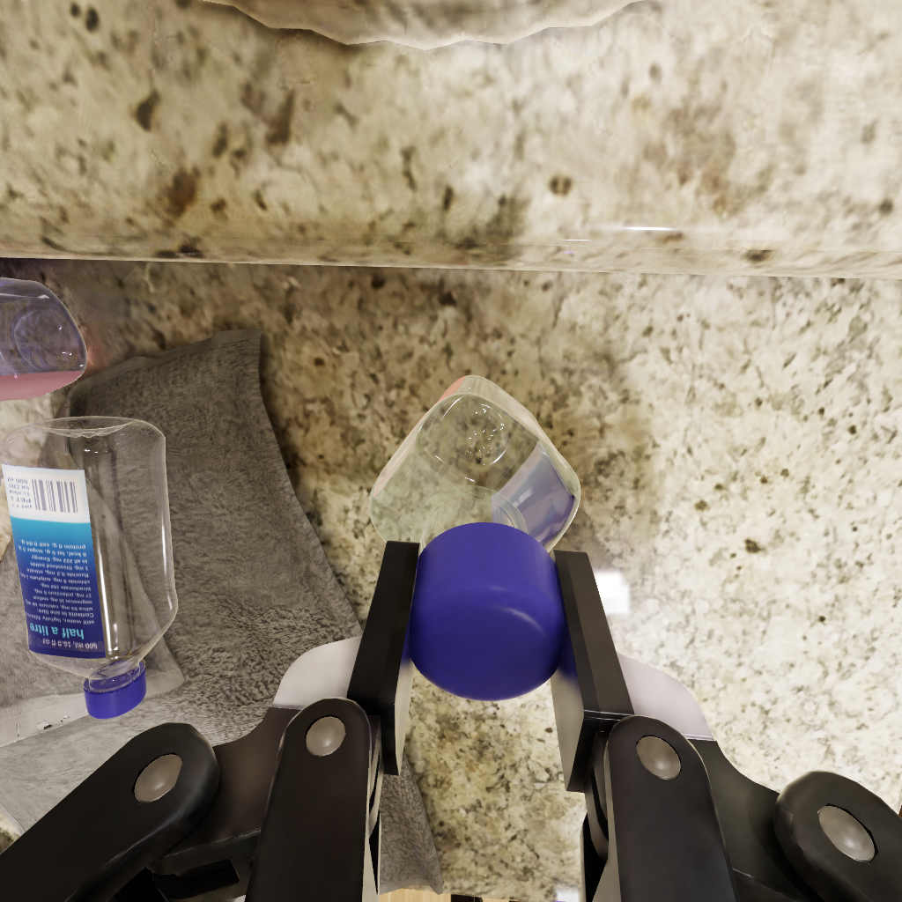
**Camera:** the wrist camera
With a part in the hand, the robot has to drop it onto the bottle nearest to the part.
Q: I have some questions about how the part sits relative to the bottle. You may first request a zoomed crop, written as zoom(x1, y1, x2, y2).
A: zoom(380, 450, 620, 690)
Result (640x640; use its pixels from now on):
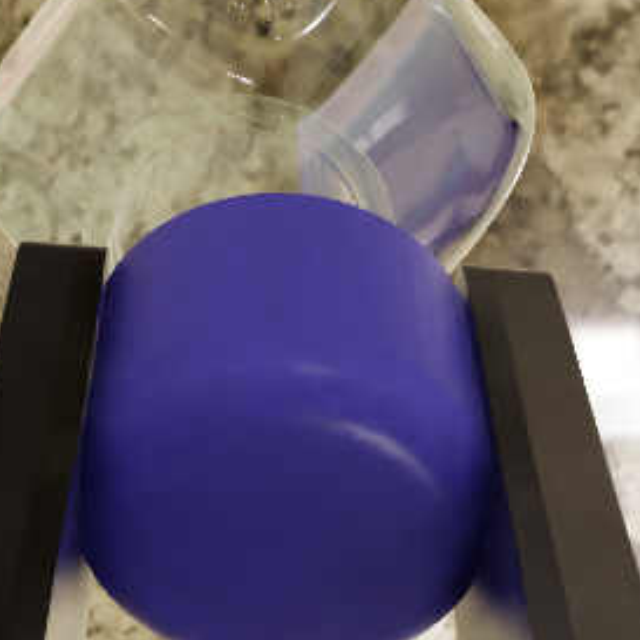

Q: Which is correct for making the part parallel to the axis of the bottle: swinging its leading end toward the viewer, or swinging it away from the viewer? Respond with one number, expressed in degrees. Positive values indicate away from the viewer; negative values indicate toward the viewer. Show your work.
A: If it were straight, the part would be seen about 29° from end-on
It's seen about 41° from end-on
Its tail end leans 41 - 29 = 12° away from the viewer, so its leading end points toward the viewer
Final answer: 12

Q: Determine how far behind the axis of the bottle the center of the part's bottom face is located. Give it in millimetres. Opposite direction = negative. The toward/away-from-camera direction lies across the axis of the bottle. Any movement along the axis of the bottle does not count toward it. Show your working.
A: Leading end at (279, 348), bottle at (233, 312)
Gap along the axis ≈ 7.3 mm
Pushed straight on, it lands at (279, 307)
Its miss has a component of 7.6 px toward the viewer
Scale that way ≈ 10.35 px/mm
Offset = 7.6 / 10.35 = 0.7 mm
Final answer: -0.7
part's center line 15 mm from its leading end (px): (280, 490)
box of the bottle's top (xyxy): [92, 176, 378, 441]
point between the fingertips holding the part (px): (278, 337)
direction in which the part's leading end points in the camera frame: [0.06, -0.42, 0.90]
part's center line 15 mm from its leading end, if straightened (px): (279, 453)
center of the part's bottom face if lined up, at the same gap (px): (230, 353)
